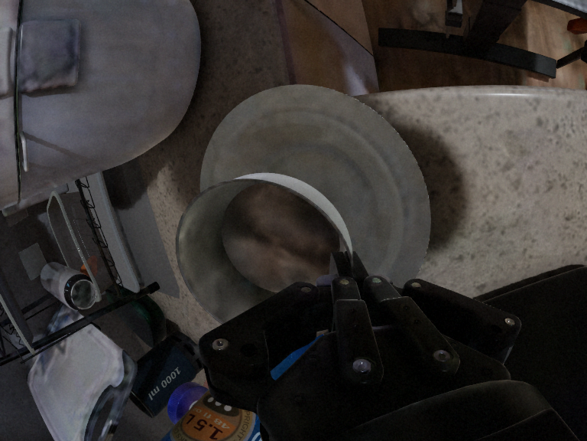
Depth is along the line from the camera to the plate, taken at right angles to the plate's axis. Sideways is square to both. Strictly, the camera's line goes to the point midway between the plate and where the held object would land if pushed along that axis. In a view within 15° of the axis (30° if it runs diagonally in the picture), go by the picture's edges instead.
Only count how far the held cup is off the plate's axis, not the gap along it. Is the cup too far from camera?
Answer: No

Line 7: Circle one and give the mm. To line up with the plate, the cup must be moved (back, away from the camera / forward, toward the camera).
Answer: Back, away from the camera, 17.8 mm

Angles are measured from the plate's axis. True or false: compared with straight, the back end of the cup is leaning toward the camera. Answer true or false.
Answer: true

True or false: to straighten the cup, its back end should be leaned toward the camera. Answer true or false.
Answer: false

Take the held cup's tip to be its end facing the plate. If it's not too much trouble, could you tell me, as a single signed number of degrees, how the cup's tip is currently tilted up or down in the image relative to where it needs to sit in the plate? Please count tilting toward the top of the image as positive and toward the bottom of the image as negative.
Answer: +8°

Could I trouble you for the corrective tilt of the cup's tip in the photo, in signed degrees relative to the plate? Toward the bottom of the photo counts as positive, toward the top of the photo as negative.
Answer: +8°
